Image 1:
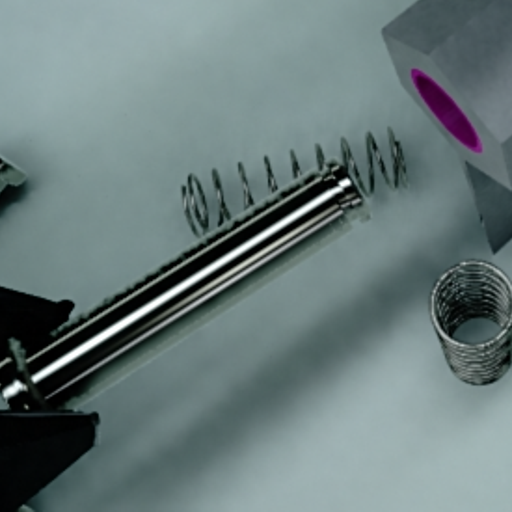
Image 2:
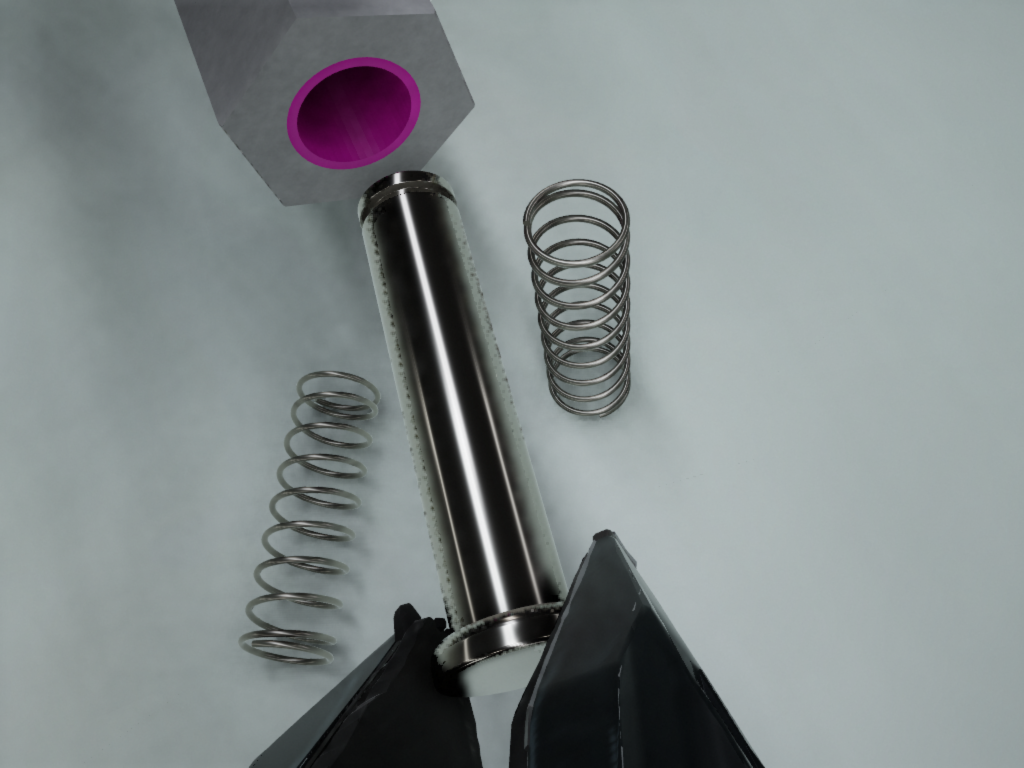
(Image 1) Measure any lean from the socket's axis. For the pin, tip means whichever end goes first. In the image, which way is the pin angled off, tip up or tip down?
Tip down
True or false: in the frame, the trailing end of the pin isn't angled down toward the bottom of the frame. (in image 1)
True
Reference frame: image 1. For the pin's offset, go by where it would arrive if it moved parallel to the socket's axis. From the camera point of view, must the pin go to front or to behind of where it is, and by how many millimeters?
To behind, 3 mm
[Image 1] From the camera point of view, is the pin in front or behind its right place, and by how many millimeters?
In front, 3 mm
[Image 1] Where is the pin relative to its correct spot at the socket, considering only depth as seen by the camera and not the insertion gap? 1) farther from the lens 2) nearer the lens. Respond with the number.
2
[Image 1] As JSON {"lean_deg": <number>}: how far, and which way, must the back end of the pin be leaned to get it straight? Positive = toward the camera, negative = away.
{"lean_deg": 4.0}
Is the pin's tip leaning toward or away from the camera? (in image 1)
It's leaning toward the camera.
